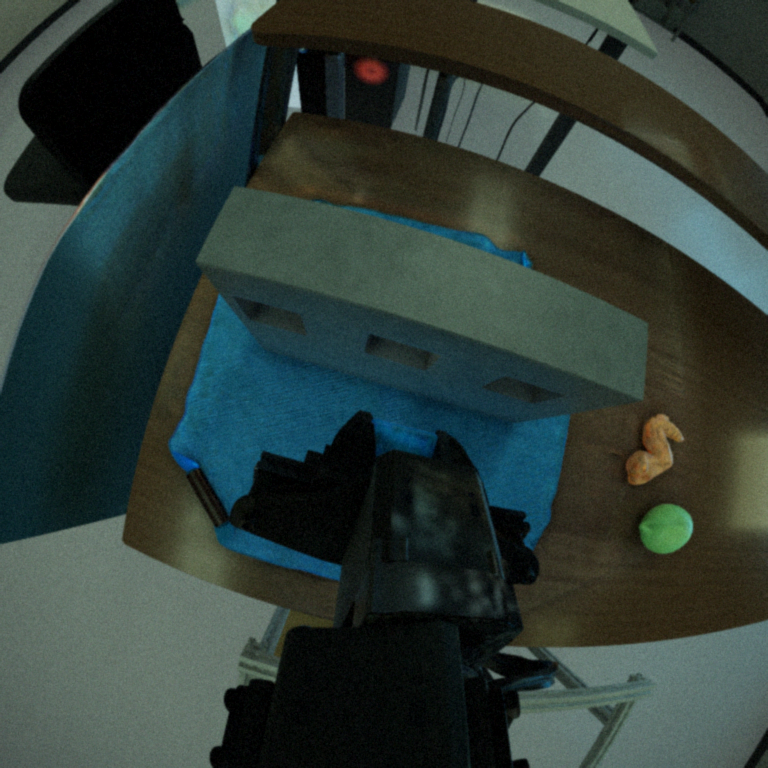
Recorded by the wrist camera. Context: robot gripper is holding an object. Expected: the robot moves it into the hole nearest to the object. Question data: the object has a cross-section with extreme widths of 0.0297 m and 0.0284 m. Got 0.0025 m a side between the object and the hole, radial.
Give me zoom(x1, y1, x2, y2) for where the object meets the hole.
zoom(340, 290, 580, 530)
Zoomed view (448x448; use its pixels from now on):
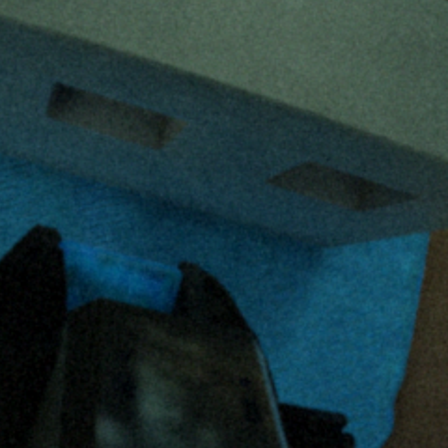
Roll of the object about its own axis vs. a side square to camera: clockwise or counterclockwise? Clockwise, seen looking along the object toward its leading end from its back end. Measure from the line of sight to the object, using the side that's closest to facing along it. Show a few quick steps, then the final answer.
Across its leading end, its midline runs from [54, 235] to [169, 265]
Square to the camera, that would run from [54, 235] to [171, 266]
So it's rolled about 10° clockwise
So: clockwise
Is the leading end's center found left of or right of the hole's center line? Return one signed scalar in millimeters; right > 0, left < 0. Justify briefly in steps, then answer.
Leading end at [112, 251], hole at [111, 119]
Gap along the axis ≈ 33.1 mm
Pushed straight in, it lands at [148, 118]
Its miss has a component of 35.6 px right
Scale that way ≈ 4.05 px/mm
Offset = 35.6 / 4.05 = 8.8 mm
So: 8.8
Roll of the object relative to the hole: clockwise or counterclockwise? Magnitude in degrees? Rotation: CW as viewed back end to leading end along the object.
clockwise, 3°
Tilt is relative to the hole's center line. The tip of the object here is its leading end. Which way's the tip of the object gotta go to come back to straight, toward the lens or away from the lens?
Away
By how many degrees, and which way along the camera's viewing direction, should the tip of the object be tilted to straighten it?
6° away from the camera
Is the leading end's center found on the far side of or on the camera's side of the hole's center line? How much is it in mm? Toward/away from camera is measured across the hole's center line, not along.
camera's side, 9.8 mm
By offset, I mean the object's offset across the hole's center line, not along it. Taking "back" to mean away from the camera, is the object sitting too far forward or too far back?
too far forward
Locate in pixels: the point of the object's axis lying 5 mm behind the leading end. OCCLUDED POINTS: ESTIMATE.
[107, 272]
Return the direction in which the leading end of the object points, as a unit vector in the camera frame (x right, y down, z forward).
[0.26, -0.96, 0.08]
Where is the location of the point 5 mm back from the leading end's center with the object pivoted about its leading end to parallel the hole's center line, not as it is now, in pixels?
[107, 271]
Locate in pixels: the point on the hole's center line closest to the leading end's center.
[76, 244]
